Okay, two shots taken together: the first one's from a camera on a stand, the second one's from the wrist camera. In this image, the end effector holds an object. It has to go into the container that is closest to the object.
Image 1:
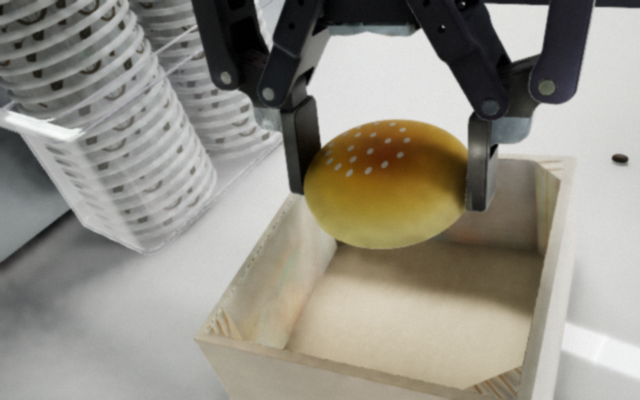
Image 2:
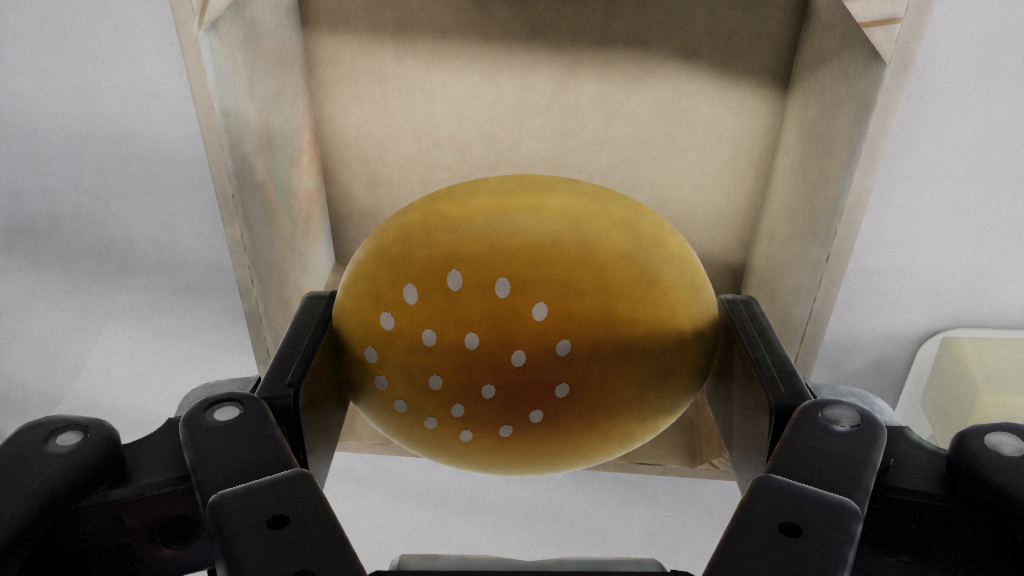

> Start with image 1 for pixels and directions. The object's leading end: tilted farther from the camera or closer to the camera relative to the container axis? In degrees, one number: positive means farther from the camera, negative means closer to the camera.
4
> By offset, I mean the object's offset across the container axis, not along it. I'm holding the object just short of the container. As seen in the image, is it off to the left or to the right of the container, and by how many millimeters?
To the right, 3.6 mm
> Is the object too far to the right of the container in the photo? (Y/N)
Y
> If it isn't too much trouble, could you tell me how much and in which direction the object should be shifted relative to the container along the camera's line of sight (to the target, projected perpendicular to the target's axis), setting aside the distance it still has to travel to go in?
5.1 mm toward the camera
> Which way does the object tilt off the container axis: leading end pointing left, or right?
left
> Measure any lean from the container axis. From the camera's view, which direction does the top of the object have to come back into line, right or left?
Left
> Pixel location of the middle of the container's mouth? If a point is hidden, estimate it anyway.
[393, 243]
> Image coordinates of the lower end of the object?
[389, 188]
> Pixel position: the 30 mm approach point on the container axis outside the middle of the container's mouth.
[380, 190]
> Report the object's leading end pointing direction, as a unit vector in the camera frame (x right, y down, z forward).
[0.20, 0.71, 0.67]
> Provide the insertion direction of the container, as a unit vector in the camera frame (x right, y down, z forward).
[0.25, 0.75, 0.61]
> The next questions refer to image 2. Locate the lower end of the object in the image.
[523, 323]
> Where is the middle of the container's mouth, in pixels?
[527, 264]
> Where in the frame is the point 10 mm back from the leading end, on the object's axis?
[524, 362]
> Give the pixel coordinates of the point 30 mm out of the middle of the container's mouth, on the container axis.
[517, 362]
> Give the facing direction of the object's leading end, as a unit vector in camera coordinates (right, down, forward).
[0.00, -0.66, 0.75]
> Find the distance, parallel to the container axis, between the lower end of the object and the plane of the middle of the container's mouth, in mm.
25.8 mm
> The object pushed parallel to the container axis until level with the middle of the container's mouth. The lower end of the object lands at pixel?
[532, 241]
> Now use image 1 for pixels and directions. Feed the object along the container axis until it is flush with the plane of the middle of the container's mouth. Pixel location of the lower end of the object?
[400, 233]
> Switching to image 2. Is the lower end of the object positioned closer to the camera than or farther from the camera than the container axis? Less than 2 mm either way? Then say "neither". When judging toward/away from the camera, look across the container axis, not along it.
closer
